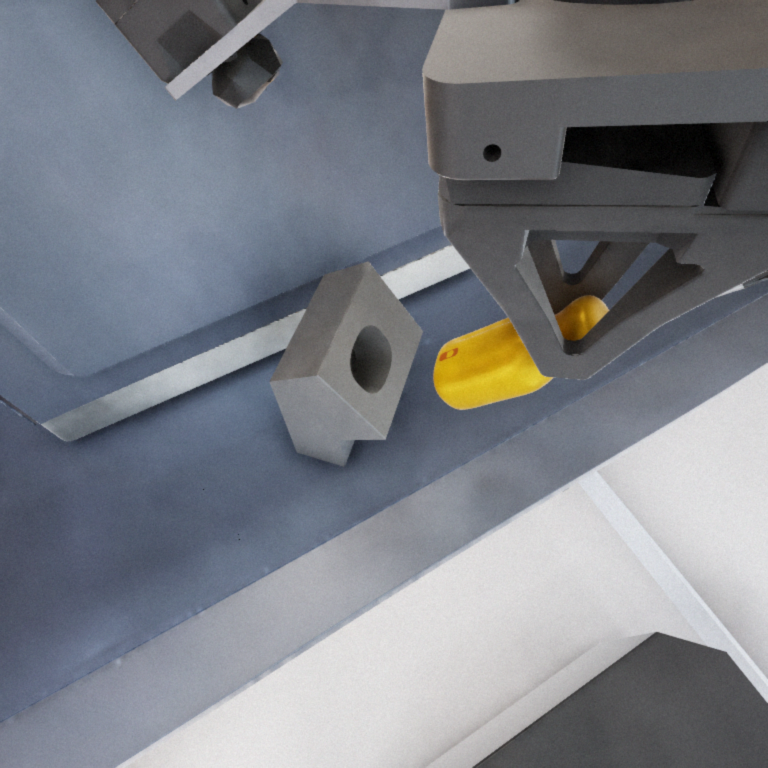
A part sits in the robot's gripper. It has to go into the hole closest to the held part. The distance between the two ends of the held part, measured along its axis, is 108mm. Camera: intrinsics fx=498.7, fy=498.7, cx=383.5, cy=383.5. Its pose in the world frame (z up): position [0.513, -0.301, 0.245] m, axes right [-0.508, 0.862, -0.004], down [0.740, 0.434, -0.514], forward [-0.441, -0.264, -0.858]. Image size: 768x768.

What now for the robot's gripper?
Swing the part's tail end 10° down in the image and 7° away from the camera, pivoting on its leading end. Move the part 11 mm up in the image and 8 mm toward the camera. Then slide it straight in.

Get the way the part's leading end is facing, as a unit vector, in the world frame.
[0.21, -0.66, -0.73]

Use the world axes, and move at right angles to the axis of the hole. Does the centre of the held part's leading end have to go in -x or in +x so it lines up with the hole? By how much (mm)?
1 mm -x

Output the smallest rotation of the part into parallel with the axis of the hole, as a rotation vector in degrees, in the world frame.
[-12, -1, -3]
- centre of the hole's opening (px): (372, 359)
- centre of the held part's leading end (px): (450, 377)
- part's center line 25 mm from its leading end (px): (503, 360)
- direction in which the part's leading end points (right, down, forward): [-0.67, 0.24, 0.71]
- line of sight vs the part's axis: 52°
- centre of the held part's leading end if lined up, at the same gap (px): (435, 350)
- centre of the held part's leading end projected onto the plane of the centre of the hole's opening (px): (387, 383)
